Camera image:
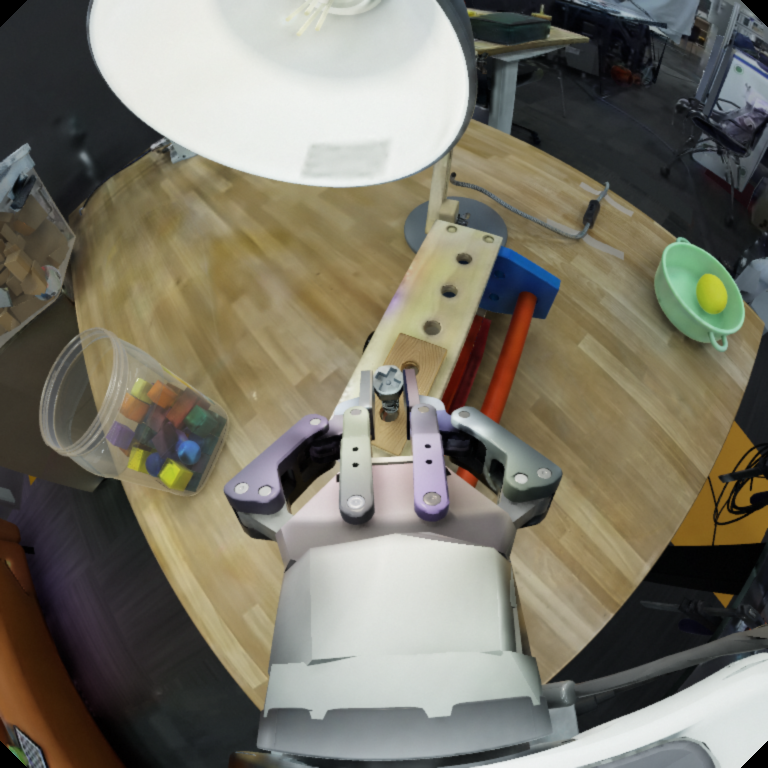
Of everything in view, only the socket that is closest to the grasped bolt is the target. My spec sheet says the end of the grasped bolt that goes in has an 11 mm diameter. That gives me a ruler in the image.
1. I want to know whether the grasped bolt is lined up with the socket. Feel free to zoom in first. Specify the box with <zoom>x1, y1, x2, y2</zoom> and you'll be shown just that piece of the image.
<zoom>340, 370, 440, 470</zoom>
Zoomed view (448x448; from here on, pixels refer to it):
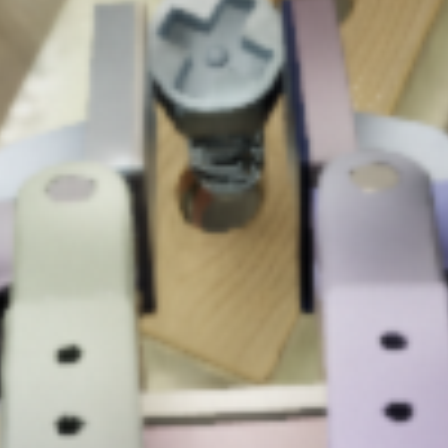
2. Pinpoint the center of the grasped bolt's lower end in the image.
(229, 176)
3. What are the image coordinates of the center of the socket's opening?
(218, 191)
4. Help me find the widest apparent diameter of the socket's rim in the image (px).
87
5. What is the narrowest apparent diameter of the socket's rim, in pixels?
81
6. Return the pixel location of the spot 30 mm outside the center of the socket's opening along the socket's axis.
(195, 125)
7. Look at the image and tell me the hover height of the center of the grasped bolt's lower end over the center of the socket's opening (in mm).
3.1
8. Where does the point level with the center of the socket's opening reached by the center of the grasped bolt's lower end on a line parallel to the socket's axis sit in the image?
(231, 182)
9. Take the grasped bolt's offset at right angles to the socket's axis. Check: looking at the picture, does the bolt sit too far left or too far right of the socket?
Too far right
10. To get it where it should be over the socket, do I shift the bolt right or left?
left
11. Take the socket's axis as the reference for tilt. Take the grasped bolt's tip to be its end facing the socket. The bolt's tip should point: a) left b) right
b
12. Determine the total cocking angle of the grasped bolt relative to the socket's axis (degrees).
3.8
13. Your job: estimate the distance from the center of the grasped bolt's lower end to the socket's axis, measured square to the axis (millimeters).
2.6
